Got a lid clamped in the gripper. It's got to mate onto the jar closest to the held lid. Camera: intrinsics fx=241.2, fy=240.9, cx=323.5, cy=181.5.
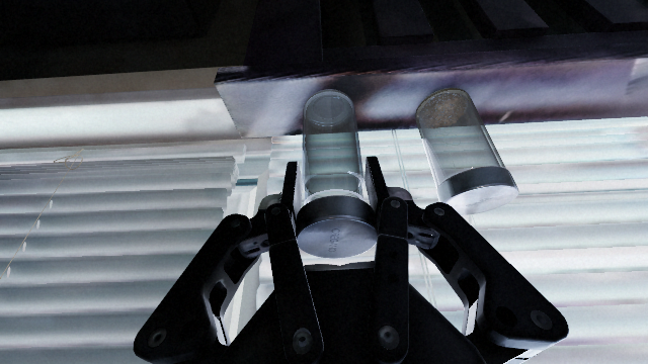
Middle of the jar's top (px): (333, 203)
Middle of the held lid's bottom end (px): (335, 219)
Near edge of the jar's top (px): (333, 189)
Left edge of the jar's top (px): (304, 205)
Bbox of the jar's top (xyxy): [304, 189, 364, 215]
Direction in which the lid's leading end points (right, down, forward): [-0.02, -0.74, 0.67]
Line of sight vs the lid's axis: 56.9°
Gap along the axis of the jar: 16.0 mm
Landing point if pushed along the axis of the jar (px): (334, 194)
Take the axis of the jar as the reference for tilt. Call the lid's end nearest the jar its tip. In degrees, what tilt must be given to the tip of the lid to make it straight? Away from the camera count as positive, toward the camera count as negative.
-11.1°
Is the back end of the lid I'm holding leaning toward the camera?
Yes.
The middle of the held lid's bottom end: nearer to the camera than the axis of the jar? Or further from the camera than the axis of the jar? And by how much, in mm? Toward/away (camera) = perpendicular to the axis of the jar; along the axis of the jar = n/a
Nearer, 12.7 mm
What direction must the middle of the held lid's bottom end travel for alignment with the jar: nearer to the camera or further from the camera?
Further
